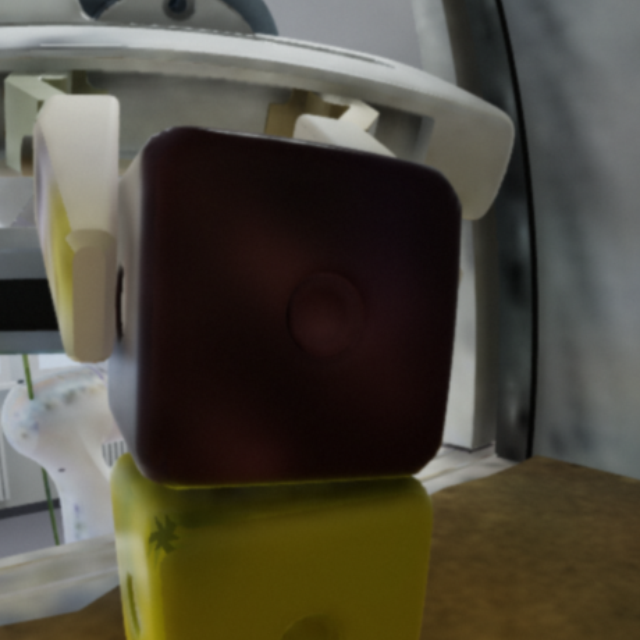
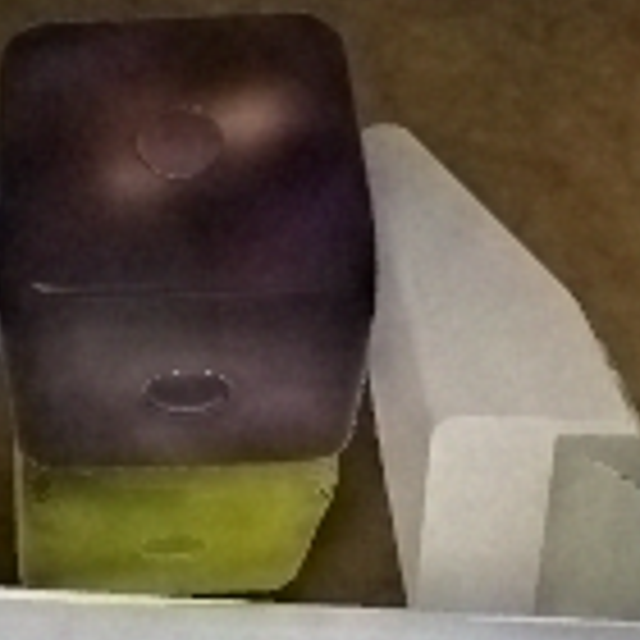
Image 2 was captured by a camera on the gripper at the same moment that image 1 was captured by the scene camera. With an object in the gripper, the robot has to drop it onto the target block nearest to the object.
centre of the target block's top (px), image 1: (257, 461)
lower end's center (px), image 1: (255, 445)
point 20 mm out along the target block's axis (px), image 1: (254, 308)
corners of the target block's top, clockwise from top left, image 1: (113, 446), (313, 427), (438, 481), (160, 521)
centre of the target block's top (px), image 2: (169, 346)
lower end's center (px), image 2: (174, 335)
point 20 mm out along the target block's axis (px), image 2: (184, 254)
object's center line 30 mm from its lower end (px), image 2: (178, 175)
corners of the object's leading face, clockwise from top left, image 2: (21, 218), (310, 206), (346, 468), (22, 480)
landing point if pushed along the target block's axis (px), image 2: (172, 345)
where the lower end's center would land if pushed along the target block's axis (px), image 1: (255, 462)
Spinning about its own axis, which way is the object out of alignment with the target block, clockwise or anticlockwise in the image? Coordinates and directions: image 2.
It's out clockwise.
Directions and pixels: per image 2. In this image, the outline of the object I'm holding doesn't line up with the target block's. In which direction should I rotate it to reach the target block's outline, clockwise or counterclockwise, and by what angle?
Counterclockwise, 1.7°.
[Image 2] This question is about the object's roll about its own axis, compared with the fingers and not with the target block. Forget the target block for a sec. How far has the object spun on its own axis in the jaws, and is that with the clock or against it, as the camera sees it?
5.1 degrees against the clock
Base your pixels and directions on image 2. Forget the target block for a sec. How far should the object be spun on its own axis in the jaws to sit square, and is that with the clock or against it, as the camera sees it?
5.1 degrees with the clock
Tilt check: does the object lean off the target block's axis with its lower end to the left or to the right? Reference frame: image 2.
right
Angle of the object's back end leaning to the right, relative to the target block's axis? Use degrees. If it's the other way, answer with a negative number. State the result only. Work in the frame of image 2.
-4.3
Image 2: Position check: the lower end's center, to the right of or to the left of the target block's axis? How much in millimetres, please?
right, 0.3 mm
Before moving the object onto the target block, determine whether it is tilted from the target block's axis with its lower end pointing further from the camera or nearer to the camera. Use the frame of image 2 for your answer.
nearer
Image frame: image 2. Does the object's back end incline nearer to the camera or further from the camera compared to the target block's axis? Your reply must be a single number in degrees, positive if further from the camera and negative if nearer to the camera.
+2.3
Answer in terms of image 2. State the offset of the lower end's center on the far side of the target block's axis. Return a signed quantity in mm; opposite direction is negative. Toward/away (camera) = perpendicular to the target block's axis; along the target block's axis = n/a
+0.1
